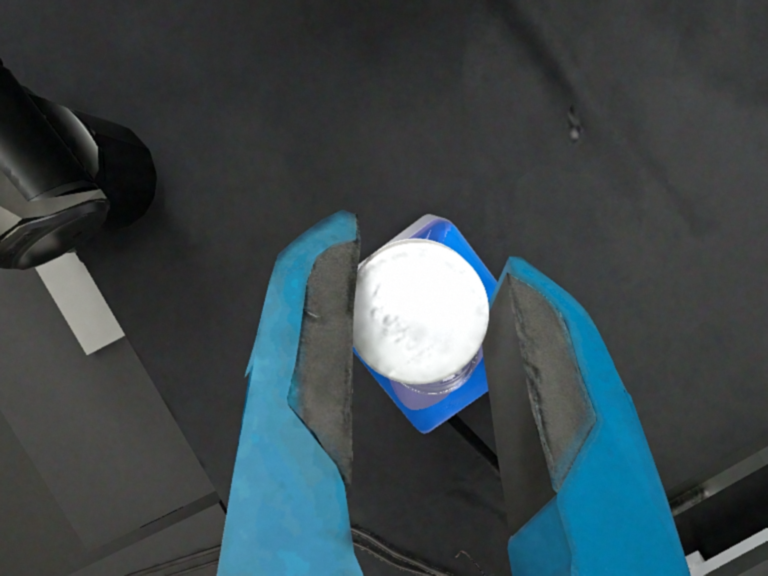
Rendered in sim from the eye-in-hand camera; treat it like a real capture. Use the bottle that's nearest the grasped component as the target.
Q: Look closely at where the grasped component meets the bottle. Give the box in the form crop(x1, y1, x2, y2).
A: crop(200, 70, 590, 460)
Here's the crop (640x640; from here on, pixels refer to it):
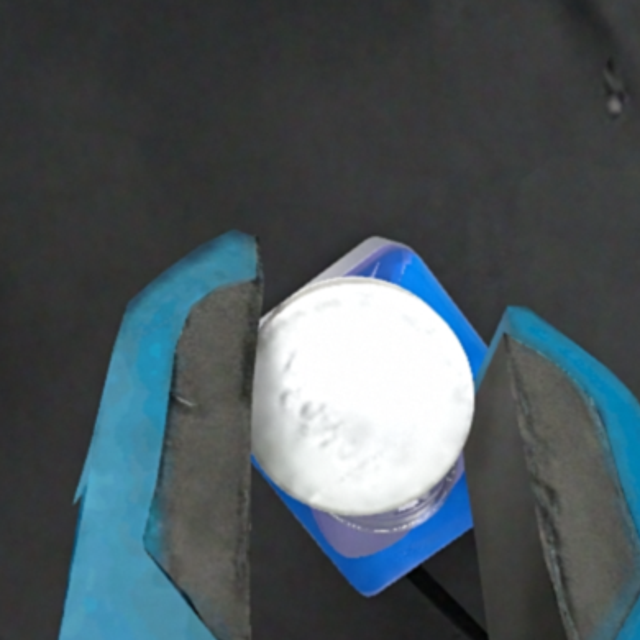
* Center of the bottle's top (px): (378, 460)
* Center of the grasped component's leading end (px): (352, 384)
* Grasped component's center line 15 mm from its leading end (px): (354, 395)
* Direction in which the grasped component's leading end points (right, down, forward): [0.03, -0.10, 0.99]
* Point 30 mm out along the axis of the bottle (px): (385, 501)
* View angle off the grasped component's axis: 7 degrees
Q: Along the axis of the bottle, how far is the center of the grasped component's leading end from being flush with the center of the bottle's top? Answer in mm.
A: Unclear from nearly end-on: roughly 3 to 24 mm. A side view would settle it.
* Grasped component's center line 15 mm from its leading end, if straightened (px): (353, 398)
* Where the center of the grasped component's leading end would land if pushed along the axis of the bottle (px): (350, 368)
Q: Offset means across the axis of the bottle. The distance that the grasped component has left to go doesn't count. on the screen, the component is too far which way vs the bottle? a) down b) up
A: b
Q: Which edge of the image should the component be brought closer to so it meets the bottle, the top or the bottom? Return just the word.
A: bottom
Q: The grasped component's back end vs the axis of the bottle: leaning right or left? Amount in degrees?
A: 0 degrees
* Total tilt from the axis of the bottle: 2 degrees
